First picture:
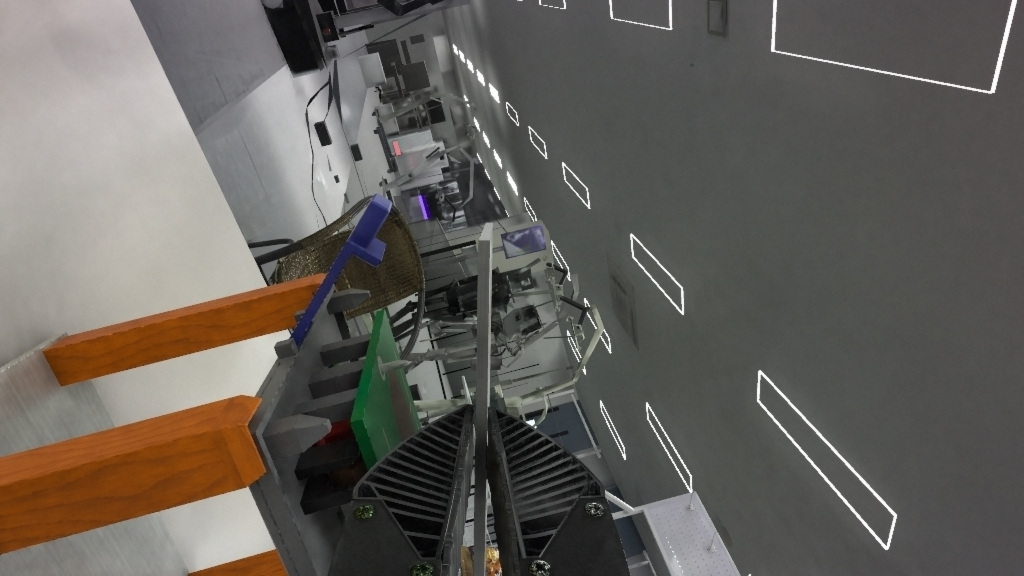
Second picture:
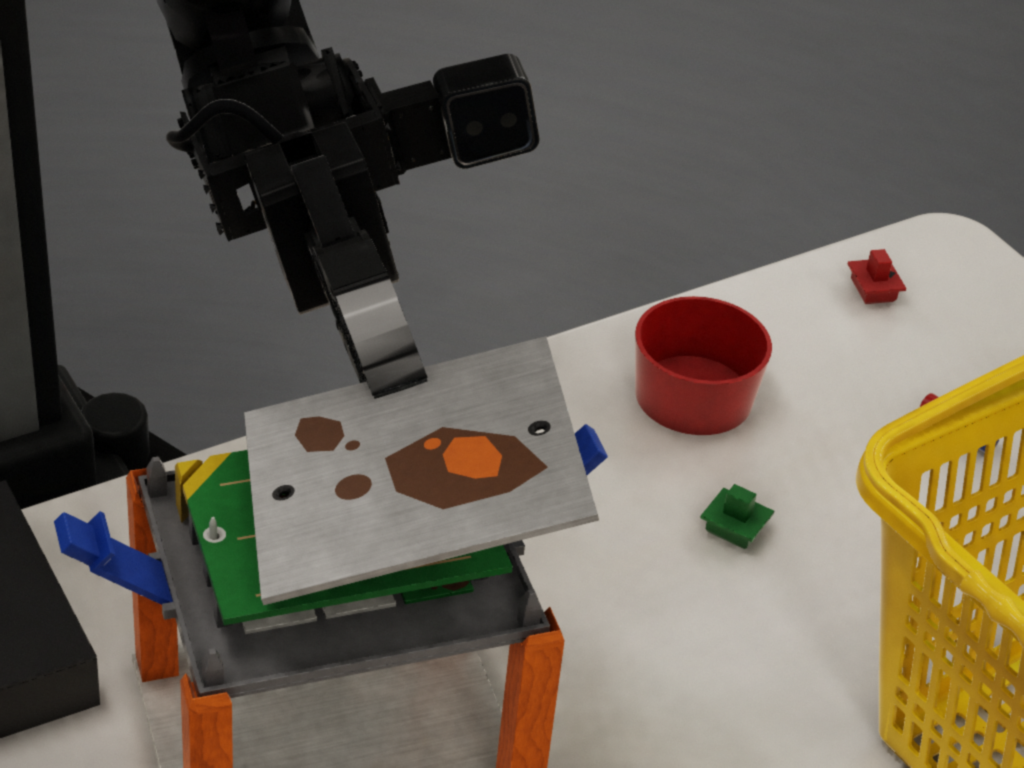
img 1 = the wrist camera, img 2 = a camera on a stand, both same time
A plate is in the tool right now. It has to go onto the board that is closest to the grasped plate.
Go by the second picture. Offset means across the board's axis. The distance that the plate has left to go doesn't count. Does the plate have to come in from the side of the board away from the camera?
No

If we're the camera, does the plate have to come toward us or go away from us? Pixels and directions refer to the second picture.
away from us

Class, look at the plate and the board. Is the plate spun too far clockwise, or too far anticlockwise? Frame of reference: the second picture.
clockwise

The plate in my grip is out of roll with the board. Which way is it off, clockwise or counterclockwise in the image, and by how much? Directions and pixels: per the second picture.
Clockwise, by 9°.

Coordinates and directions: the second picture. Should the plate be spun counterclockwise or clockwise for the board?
Counterclockwise

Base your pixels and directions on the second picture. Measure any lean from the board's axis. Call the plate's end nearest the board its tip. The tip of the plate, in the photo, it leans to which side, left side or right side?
right

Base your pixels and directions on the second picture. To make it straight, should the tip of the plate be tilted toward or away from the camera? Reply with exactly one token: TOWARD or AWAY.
AWAY

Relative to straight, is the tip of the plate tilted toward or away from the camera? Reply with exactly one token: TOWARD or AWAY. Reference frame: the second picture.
TOWARD

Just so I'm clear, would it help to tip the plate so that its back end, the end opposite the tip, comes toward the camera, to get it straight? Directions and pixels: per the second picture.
Yes

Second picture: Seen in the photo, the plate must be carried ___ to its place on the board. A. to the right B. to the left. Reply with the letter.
B

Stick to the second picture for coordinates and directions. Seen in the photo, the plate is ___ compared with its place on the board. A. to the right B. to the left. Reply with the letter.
A

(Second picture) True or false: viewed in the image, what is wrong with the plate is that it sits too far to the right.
True
